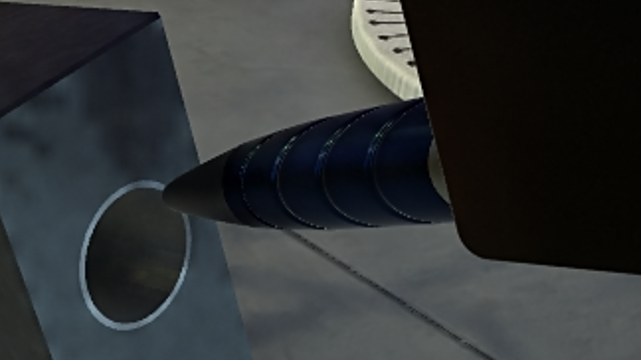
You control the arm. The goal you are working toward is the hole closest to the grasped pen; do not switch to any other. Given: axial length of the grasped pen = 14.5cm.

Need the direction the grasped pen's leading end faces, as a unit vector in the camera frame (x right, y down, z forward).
[-0.62, 0.07, 0.78]
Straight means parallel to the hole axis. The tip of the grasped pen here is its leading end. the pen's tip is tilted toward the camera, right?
no
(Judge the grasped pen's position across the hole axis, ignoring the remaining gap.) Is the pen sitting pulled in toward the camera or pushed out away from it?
Pulled in toward the camera, 5.3 mm.
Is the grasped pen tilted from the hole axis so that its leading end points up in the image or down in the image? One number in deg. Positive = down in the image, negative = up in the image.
11
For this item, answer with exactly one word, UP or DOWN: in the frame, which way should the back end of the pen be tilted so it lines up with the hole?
DOWN
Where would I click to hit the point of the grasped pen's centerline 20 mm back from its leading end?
(296, 178)
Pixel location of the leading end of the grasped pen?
(172, 196)
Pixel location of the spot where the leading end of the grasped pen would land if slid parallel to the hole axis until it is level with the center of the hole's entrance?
(120, 186)
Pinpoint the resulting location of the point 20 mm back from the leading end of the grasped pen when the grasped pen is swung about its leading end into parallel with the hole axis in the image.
(322, 225)
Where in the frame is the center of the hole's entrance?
(137, 255)
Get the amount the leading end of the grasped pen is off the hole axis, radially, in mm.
9.0
